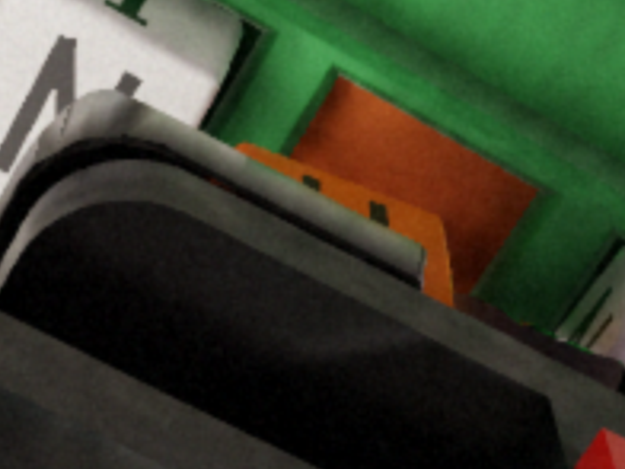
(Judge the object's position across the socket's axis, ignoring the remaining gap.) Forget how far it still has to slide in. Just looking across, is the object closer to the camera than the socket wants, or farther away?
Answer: farther away
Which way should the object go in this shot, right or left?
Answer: It should go right.
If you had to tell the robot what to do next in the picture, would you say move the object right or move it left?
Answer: I'd say move it right.
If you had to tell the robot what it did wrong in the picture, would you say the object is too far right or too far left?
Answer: I'd say it's too far left.
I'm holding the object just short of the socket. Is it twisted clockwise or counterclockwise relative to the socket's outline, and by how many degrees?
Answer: Counterclockwise, 6.7 degrees.
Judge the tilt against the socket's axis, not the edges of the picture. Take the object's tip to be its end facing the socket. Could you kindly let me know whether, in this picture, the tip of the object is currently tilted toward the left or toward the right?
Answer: The tip is tilted toward the left.
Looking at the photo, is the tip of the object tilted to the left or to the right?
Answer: To the left.
